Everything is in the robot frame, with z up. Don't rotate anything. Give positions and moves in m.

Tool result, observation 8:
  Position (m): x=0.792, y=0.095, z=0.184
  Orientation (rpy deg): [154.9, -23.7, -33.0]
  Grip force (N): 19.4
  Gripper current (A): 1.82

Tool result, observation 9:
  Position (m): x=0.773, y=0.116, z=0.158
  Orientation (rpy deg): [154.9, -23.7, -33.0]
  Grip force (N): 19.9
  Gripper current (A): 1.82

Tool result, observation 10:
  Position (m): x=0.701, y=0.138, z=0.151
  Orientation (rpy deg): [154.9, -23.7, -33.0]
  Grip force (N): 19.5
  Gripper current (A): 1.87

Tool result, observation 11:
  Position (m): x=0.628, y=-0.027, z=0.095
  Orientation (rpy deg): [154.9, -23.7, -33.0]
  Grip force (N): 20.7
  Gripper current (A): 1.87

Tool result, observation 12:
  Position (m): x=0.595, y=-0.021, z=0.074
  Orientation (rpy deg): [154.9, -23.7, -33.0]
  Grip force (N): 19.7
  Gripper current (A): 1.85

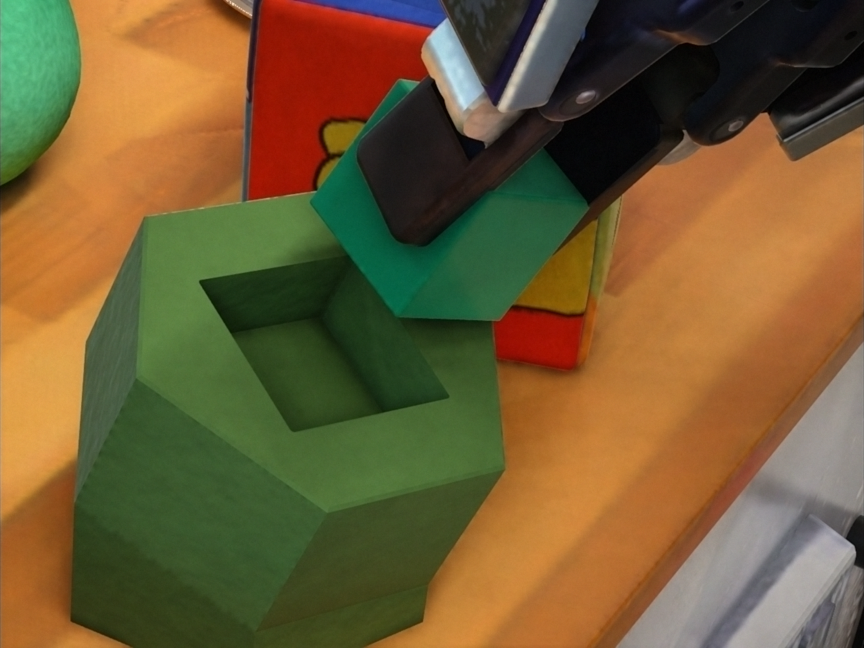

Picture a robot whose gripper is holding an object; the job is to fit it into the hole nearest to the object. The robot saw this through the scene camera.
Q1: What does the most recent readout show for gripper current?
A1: 1.85 A

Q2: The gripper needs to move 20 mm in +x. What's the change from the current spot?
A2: x=0.020, y=0.000, z=0.000
